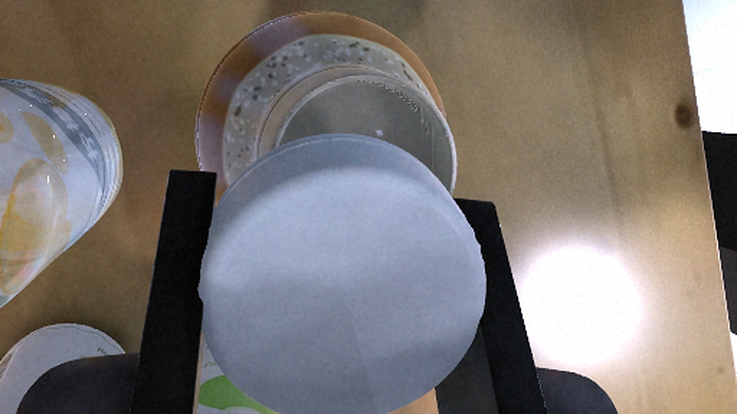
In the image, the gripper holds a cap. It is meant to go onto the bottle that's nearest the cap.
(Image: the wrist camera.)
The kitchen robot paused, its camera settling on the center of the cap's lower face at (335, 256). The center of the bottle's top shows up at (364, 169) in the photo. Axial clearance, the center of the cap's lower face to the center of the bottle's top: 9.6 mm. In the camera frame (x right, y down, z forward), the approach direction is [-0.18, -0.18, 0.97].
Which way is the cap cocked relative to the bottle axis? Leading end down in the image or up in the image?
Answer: Up
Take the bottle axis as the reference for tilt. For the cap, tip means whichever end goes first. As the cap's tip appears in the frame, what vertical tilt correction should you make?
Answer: Tip tilted down
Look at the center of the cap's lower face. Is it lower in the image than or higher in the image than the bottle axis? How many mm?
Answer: Lower, 12.1 mm
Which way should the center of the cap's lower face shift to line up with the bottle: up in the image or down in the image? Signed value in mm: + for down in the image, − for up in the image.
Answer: -12.1
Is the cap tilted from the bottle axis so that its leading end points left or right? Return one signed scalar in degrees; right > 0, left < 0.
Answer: 1
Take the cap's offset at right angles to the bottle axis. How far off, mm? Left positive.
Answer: 6.1 mm
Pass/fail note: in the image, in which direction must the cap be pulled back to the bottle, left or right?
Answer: Right
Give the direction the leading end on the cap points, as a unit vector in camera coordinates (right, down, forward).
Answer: [-0.15, -0.35, 0.93]
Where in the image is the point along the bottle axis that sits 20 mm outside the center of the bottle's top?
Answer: (389, 188)
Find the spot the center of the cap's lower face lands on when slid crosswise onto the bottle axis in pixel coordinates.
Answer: (375, 177)
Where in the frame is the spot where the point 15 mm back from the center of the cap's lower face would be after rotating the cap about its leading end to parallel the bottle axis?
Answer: (350, 285)
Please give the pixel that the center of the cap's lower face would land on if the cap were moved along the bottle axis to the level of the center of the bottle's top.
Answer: (328, 242)
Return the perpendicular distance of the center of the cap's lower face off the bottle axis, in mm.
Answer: 13.5 mm
